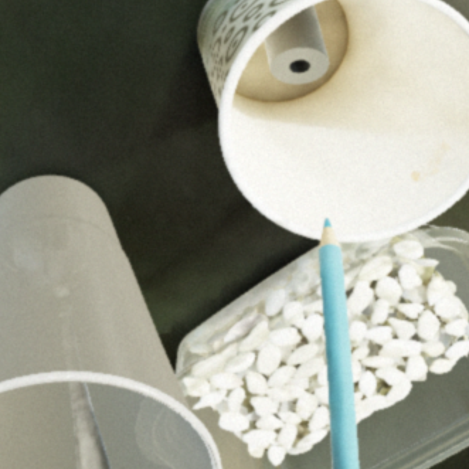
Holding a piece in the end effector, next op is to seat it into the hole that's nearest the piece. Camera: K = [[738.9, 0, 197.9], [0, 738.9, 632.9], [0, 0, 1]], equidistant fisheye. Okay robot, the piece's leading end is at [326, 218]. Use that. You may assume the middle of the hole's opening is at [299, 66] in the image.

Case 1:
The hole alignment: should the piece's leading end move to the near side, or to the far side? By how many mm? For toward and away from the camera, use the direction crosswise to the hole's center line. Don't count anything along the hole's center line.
9.4 mm to the far side
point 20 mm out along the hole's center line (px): [308, 105]
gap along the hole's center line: 74.7 mm
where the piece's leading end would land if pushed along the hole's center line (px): [292, 50]
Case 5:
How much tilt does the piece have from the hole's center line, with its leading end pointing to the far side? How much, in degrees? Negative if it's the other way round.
13
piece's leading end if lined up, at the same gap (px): [333, 231]
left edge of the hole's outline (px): [289, 68]
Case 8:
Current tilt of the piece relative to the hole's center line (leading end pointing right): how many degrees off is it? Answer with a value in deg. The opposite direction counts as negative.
3
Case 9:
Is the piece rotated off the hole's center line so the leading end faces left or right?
right
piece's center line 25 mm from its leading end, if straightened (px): [338, 287]
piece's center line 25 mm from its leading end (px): [332, 278]
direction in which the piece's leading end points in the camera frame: [0.02, -0.98, 0.20]
